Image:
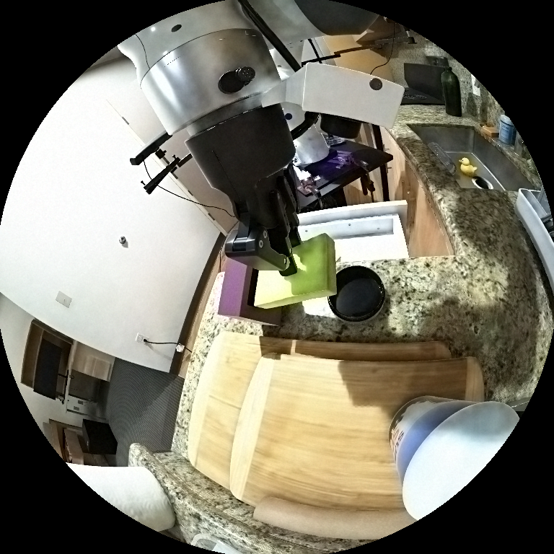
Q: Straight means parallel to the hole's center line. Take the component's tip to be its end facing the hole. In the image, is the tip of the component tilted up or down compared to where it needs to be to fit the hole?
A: down

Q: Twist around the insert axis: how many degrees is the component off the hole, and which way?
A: 4°, clockwise

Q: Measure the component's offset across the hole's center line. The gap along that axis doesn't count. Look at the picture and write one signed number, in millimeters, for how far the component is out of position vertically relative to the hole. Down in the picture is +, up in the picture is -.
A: +5 mm

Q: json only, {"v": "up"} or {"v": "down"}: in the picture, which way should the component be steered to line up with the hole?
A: {"v": "up"}

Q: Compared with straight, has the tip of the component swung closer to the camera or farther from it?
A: farther

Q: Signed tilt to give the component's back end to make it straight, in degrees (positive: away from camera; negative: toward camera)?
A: +17°

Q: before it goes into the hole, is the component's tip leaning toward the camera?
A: no
